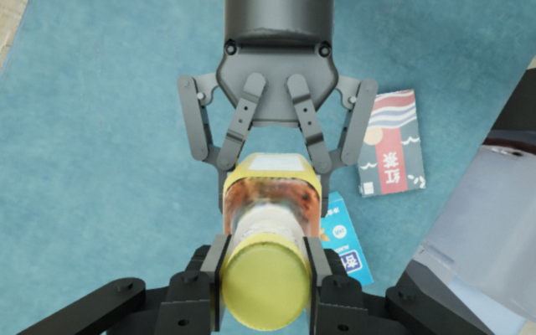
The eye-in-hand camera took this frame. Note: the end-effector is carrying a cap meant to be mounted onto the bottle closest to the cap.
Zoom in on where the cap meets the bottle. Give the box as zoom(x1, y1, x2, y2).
zoom(180, 205, 310, 335)
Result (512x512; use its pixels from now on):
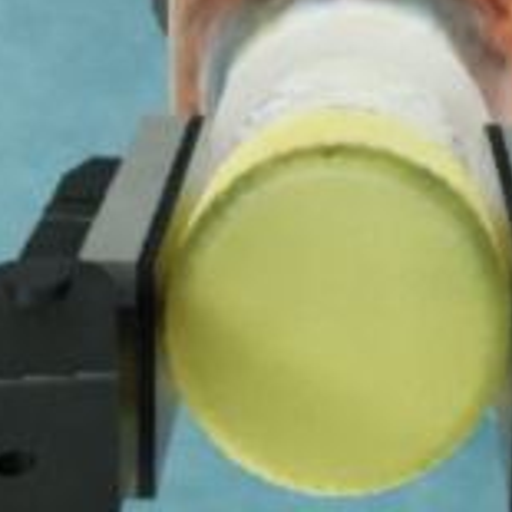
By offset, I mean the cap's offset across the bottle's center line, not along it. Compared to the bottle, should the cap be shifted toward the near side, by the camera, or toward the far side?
Toward the near side, 2.5 mm.
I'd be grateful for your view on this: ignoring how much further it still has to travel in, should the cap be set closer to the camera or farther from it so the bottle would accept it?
closer
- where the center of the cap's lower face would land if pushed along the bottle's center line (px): [342, 245]
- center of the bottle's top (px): [344, 222]
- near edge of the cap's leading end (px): [358, 106]
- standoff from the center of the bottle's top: 3.4 mm
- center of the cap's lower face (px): [341, 259]
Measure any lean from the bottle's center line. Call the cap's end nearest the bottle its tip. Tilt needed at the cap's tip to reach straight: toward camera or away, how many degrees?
Toward, 8°
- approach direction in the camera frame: [0.04, -0.12, 0.99]
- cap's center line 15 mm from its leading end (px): [338, 304]
